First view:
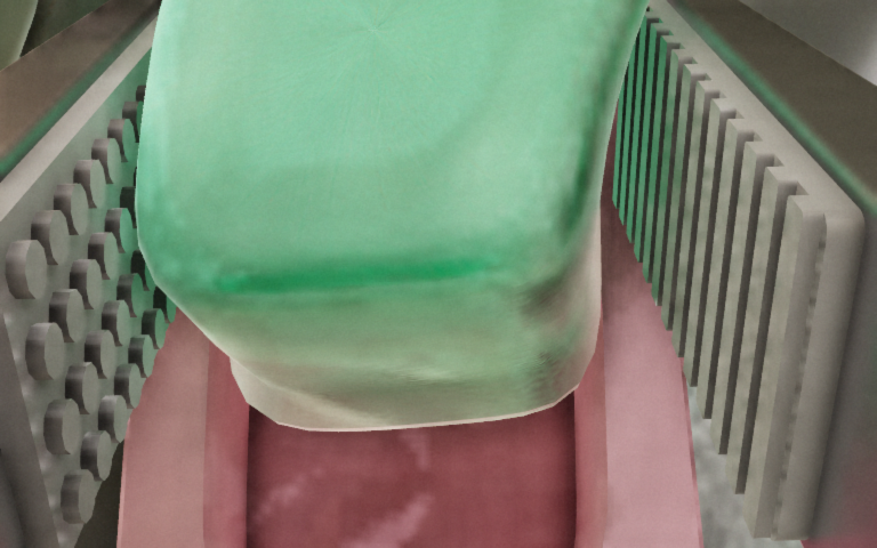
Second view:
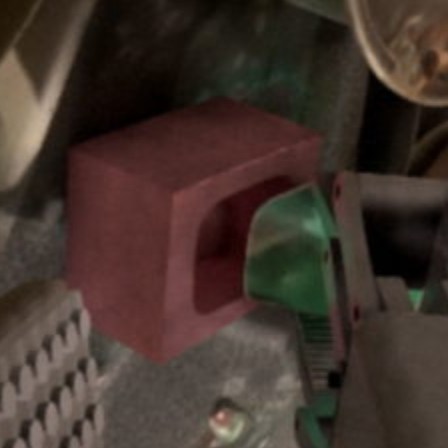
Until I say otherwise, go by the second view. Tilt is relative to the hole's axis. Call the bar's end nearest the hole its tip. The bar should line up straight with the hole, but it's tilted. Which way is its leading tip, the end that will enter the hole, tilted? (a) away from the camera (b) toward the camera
a

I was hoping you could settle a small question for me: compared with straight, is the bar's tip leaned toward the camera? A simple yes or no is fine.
No

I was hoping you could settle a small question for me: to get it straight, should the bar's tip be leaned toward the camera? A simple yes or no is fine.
Yes

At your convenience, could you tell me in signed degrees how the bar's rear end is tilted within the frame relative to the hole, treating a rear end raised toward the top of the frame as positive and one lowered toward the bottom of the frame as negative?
-2°

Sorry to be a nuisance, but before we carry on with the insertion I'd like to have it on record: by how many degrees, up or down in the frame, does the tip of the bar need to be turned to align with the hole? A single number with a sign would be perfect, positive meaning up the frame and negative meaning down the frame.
-2°

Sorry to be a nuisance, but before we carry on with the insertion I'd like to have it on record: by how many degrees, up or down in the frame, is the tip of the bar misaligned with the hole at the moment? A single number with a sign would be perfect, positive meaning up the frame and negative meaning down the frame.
+2°

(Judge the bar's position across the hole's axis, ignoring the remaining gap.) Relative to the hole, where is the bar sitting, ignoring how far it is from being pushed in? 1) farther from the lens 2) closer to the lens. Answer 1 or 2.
1

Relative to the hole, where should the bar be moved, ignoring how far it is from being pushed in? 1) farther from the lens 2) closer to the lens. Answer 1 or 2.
2

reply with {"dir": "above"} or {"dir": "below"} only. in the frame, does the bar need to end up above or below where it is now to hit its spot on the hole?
{"dir": "below"}

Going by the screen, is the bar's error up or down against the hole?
The error is up on the screen.

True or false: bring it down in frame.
True
